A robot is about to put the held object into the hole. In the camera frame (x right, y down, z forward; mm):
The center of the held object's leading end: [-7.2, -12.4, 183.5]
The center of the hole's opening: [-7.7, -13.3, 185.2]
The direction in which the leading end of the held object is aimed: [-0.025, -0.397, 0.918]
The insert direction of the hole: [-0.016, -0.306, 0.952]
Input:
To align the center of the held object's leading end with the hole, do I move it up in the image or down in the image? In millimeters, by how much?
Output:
0 mm
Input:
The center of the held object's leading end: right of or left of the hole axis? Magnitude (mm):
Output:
Right, 1 mm
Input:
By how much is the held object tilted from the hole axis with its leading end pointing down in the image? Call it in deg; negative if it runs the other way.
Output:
-6
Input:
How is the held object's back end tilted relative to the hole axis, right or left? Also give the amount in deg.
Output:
Right, 1°
